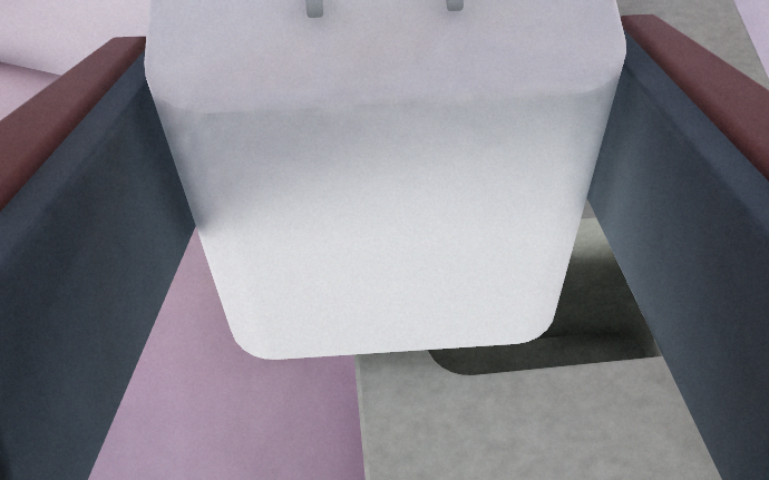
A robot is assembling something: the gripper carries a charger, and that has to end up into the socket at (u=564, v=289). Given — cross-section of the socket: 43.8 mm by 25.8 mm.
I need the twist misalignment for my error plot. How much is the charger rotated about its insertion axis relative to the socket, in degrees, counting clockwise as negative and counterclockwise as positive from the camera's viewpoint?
-2°
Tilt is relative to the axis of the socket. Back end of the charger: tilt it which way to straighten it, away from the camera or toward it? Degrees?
Away from the camera, 4°
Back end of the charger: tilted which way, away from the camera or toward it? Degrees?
Toward the camera, 4°
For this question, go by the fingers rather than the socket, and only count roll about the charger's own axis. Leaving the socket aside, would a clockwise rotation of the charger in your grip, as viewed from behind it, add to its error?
No
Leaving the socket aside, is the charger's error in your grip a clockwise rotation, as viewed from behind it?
No
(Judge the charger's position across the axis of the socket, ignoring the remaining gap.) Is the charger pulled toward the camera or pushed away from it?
pulled
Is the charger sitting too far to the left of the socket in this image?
Yes
